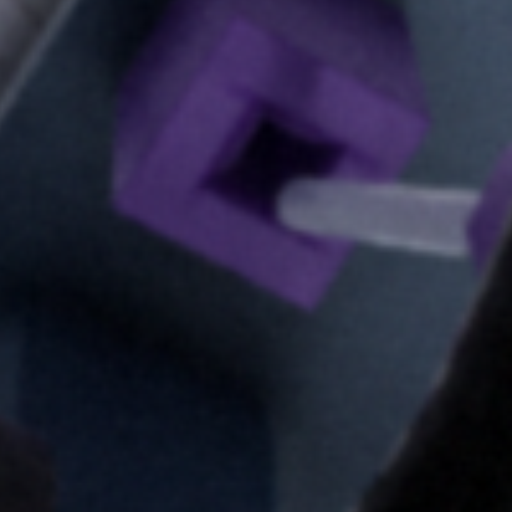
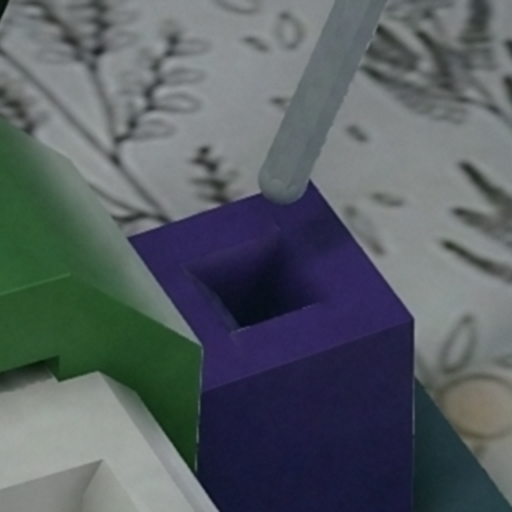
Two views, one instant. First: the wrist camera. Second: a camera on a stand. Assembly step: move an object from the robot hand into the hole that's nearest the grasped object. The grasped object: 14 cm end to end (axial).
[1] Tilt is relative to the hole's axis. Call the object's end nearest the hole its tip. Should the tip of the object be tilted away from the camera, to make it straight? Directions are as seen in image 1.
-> No

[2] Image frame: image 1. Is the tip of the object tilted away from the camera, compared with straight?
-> Yes

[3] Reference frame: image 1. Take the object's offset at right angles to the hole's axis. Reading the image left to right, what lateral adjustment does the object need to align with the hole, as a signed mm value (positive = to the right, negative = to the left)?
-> -2.0 mm

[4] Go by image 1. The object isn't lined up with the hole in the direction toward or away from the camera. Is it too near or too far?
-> Too near

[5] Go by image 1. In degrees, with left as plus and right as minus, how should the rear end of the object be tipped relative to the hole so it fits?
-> +14°

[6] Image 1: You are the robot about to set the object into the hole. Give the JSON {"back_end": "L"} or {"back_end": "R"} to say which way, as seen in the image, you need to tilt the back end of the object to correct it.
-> {"back_end": "L"}
